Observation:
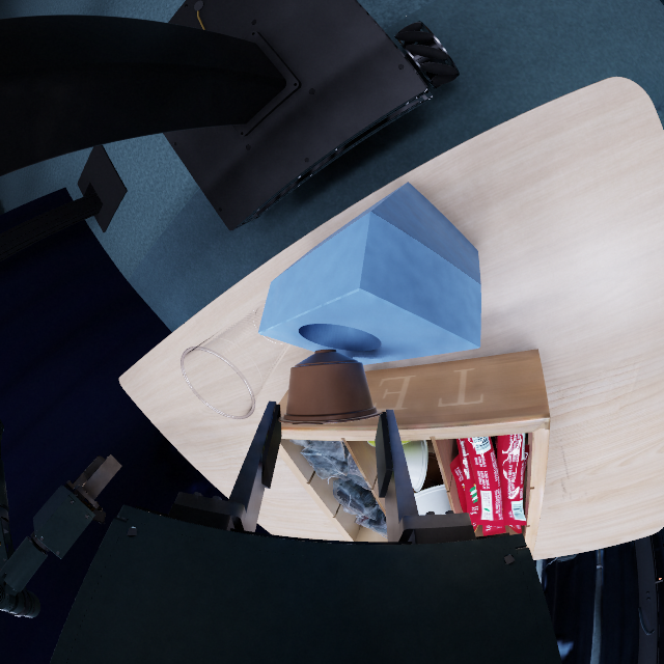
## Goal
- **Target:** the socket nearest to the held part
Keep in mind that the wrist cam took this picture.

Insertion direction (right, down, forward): [0.17, -0.94, 0.29]
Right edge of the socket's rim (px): (380, 345)
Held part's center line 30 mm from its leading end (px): (329, 406)
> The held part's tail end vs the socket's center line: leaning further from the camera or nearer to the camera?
Further
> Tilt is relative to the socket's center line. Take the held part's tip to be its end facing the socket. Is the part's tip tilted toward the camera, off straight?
Yes.
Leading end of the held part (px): (325, 350)
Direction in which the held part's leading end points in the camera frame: [-0.08, -0.99, 0.14]
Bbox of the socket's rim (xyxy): [298, 323, 381, 350]
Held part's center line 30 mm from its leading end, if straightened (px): (315, 406)
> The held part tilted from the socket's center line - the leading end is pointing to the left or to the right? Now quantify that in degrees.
Left, 14°
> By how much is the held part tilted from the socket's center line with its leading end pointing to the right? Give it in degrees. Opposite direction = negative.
-14
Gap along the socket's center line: 0.0072 m
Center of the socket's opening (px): (339, 338)
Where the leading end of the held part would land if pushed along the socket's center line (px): (327, 337)
